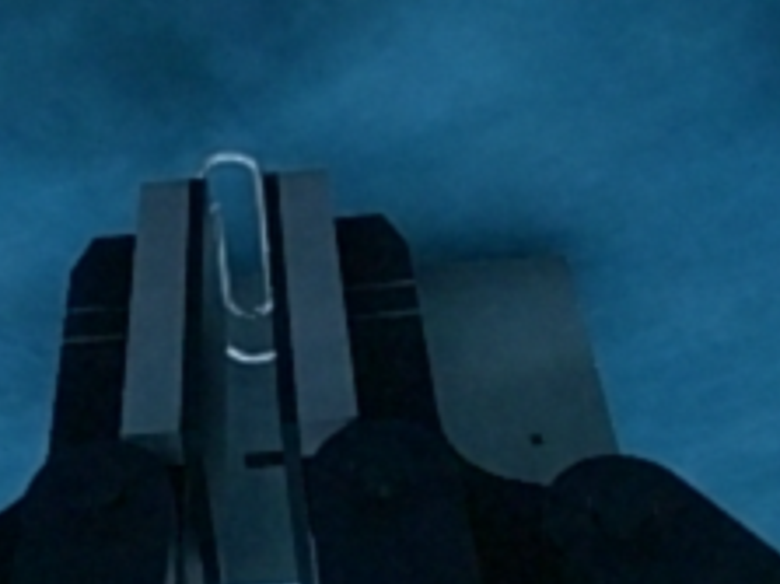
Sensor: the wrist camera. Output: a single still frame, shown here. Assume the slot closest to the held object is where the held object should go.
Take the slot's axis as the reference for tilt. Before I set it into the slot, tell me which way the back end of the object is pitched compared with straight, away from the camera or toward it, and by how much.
Away from the camera by 13.1°
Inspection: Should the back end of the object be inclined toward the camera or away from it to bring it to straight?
The back end should be inclined 13.1° toward the camera.
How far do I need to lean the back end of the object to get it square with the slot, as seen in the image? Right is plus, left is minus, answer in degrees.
7.8°
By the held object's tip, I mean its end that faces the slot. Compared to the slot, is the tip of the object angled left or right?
Right.
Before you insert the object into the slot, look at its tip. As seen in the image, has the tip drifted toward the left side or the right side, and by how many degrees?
The right side, 7.8 degrees
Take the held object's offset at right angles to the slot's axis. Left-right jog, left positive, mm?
-3.4 mm
